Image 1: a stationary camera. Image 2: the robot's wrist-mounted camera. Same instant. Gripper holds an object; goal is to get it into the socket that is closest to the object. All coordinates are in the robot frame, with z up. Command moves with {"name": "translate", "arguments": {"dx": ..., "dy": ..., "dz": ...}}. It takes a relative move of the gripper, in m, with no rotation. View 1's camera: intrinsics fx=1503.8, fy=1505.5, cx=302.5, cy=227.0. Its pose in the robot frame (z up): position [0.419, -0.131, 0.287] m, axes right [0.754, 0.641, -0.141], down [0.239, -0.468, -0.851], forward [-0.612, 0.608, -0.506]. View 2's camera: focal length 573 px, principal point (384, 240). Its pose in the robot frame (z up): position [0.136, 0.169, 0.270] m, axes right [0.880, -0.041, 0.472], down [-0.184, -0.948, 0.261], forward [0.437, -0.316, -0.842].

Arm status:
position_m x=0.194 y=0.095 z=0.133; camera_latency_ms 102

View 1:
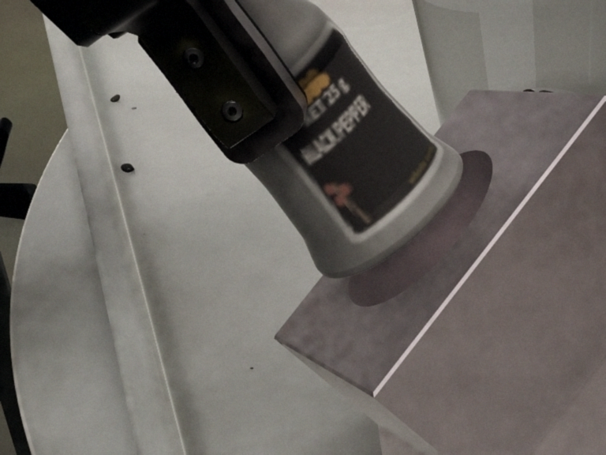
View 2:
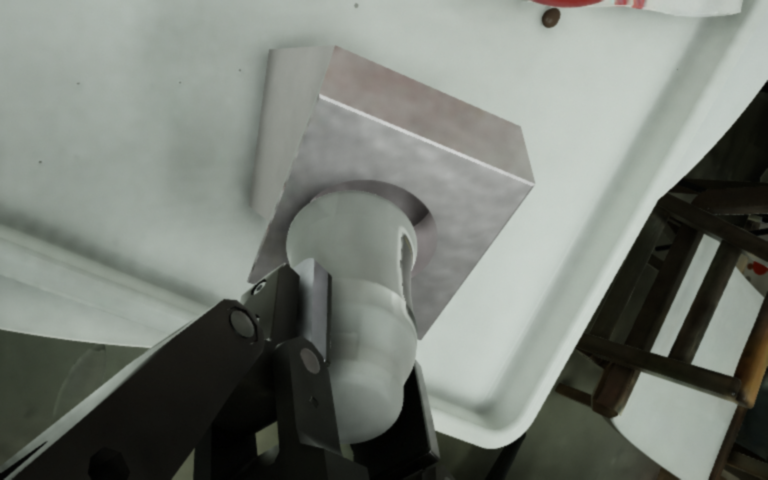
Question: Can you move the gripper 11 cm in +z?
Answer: {"name": "translate", "arguments": {"dx": 0.000, "dy": 0.000, "dz": 0.110}}
